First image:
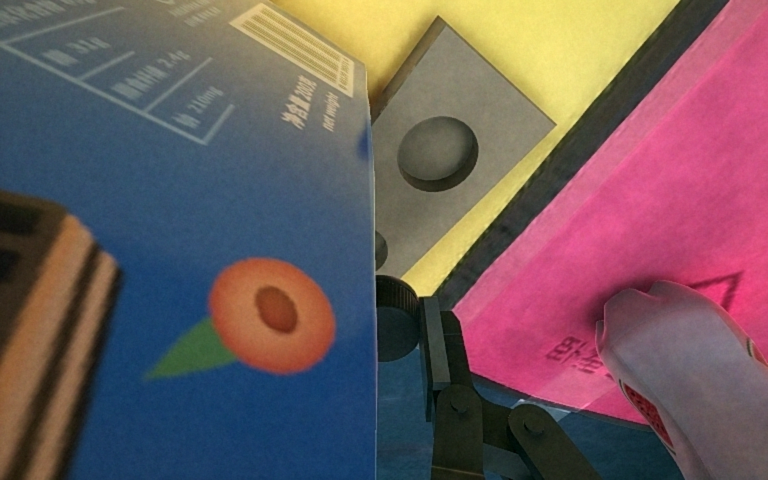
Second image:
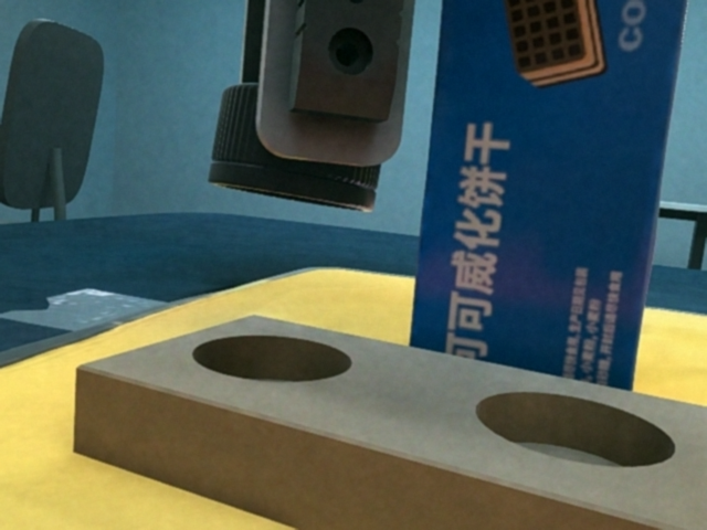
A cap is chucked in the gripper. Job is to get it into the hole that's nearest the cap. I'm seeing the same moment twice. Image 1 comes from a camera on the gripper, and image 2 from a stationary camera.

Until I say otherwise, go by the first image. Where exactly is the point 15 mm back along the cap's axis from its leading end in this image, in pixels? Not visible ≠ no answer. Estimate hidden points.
(379, 332)
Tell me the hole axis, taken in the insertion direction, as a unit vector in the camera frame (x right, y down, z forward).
[-0.05, -0.61, 0.79]
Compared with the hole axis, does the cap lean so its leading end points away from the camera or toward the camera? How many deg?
Away, 6 deg
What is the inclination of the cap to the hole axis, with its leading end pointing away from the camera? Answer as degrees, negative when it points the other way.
6
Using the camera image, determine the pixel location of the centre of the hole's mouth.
(353, 252)
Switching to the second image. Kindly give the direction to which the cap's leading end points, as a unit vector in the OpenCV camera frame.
[-0.17, 0.98, 0.05]
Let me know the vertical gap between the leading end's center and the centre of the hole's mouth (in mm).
33.1 mm
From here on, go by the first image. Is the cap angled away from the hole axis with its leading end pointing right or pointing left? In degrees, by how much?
Right, 4 deg
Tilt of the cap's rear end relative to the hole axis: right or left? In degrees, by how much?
Left, 4 deg
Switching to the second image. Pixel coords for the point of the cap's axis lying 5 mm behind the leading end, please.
(295, 170)
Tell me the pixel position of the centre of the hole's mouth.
(273, 356)
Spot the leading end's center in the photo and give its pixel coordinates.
(291, 197)
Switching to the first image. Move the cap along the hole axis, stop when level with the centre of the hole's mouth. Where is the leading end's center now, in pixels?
(377, 251)
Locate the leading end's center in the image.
(381, 304)
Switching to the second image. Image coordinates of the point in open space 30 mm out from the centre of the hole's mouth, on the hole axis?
(284, 210)
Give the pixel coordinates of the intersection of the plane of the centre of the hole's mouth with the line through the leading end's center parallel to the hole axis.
(277, 373)
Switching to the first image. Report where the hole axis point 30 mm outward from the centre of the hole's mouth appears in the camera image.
(352, 299)
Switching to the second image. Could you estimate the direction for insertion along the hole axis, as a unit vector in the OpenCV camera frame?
[-0.09, 0.99, 0.14]
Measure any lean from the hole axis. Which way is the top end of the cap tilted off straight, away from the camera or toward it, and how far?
Away from the camera, 5 degrees
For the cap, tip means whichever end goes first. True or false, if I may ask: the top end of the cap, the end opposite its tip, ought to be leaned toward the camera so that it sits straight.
True
